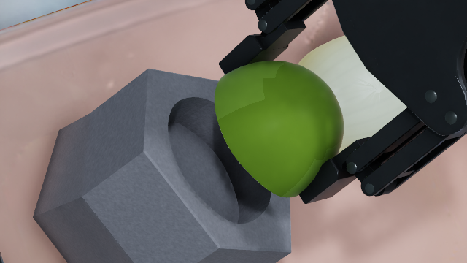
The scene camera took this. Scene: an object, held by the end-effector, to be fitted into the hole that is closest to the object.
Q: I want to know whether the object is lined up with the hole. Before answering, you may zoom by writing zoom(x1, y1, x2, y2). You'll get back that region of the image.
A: zoom(130, 20, 370, 260)
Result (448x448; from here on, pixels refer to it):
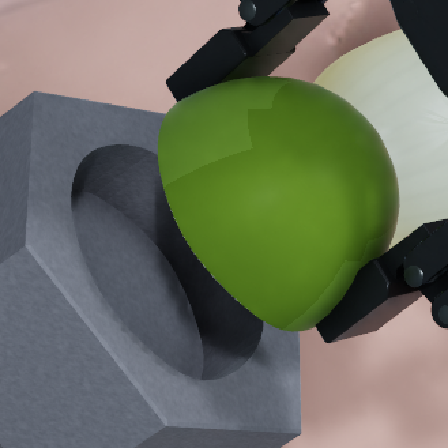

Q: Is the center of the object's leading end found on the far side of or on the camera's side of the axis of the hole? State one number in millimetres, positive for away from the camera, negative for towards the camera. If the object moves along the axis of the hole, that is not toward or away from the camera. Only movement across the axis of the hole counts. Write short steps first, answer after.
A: Leading end at (256, 213), hole at (170, 261)
Gap along the axis ≈ 24.3 mm
Pushed straight in, it lands at (169, 274)
Its miss has a component of 8.6 px towards the camera
Scale that way ≈ 2.57 px/mm
Offset = 8.6 / 2.57 = 3.3 mm
So: -3.3

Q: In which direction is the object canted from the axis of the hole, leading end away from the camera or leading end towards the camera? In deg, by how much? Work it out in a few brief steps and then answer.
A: If it were straight, the object would be seen about 61° from end-on
It's seen about 60° from end-on
Its back end leans 61 - 60 = 1° towards the camera, so its leading end points away from the camera
So: away, 1 deg

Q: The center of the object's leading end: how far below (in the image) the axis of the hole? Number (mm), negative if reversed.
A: 2.0

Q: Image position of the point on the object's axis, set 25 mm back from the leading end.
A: (347, 148)

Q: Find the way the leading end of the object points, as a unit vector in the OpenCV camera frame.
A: [-0.69, 0.50, 0.52]

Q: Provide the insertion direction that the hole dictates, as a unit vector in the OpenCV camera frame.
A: [-0.70, 0.50, 0.50]

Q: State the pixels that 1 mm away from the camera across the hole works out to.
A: 2.6
